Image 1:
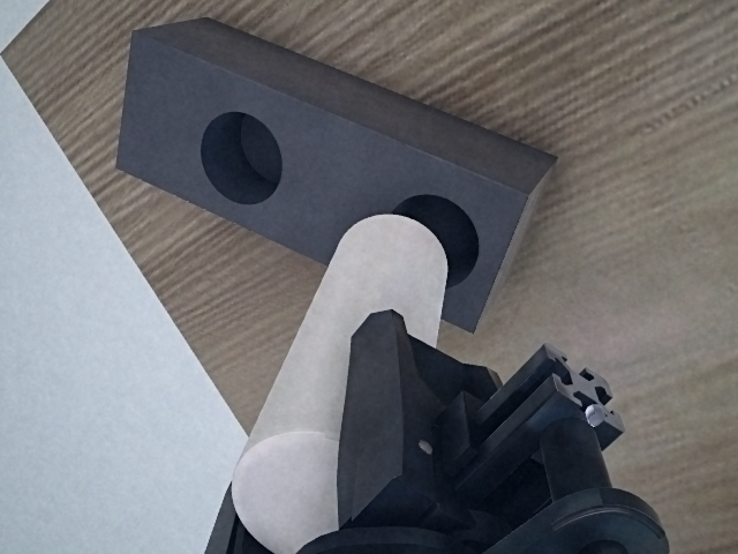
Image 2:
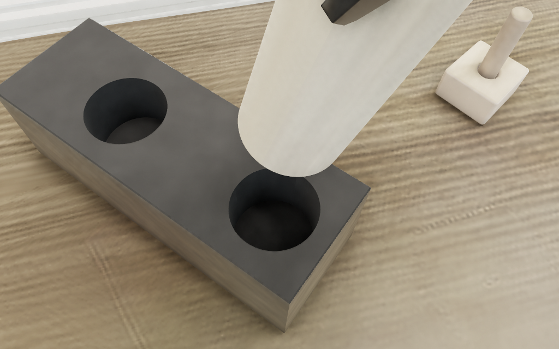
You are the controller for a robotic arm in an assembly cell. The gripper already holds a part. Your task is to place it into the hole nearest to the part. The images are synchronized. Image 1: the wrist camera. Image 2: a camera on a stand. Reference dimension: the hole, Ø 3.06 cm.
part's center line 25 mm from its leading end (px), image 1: [376, 313]

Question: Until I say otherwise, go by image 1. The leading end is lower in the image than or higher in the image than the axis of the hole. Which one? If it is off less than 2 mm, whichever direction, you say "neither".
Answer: higher

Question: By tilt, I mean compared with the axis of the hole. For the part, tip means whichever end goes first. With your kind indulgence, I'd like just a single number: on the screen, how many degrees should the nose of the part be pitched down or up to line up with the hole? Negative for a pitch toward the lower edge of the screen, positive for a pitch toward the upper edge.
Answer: -3.5°
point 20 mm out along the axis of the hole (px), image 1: [407, 266]
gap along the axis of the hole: 37 mm
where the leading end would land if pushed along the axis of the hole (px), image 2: [286, 190]
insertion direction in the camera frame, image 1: [0.39, -0.37, 0.84]
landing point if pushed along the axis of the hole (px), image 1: [436, 221]

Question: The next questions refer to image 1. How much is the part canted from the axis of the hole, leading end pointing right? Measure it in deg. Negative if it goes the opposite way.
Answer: -13.6

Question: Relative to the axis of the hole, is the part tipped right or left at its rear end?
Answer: right
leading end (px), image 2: [292, 126]
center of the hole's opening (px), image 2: [274, 207]
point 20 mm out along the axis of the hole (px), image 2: [275, 177]
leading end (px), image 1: [391, 266]
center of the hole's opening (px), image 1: [430, 243]
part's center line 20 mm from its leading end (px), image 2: [314, 86]
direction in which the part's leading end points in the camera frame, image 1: [0.16, -0.45, 0.88]
